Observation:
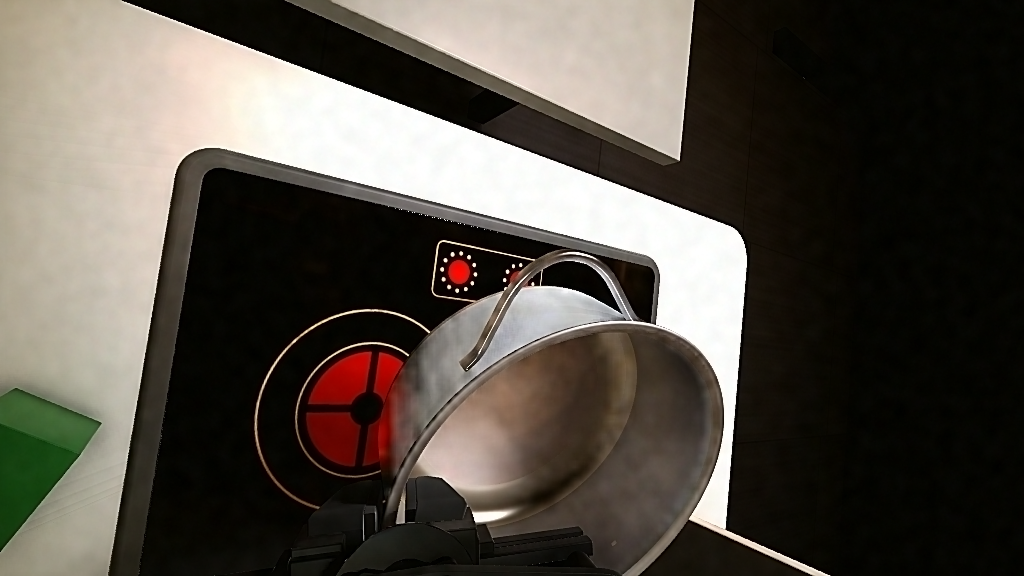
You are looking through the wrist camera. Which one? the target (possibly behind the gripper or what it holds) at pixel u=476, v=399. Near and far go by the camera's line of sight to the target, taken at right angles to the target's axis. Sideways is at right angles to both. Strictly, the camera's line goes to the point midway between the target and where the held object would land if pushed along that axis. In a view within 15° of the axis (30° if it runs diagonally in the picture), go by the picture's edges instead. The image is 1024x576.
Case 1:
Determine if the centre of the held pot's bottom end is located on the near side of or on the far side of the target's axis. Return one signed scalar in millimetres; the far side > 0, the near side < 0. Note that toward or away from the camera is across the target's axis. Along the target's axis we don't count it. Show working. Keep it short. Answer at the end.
Leading end at (512,403), target at (476,399)
Gap along the axis ≈ 52.7 mm
Pushed straight on, it lands at (454,382)
Its miss has a component of 26.5 px to the near side
Scale that way ≈ 1.66 px/mm
Offset = 26.5 / 1.66 = 16.0 mm
So: -16.0
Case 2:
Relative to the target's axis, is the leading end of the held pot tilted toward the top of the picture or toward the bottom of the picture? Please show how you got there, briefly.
Leading end at (512,403)
50 mm back along its center line: (571,489)
If it were straight, that would be at (597,435)
The difference has a component of 60.2 px toward the bottom of the picture
At about 3.19 px/mm, that's 60.2 / 3.19 = 18.9 mm
Its back end leans asin(18.9 / 50) = 22° that way, so its leading end points toward the top of the picture
So: Up
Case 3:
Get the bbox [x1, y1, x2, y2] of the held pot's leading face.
[393, 294, 611, 499]
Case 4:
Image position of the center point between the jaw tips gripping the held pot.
(394,513)
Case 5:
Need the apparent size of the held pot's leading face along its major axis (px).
239
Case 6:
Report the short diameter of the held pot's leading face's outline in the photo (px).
180
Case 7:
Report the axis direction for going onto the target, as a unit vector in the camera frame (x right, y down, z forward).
[-0.56, 0.00, 0.83]
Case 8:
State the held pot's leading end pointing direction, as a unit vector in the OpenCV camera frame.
[-0.38, -0.35, 0.86]
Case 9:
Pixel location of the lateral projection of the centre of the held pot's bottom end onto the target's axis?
(536,424)
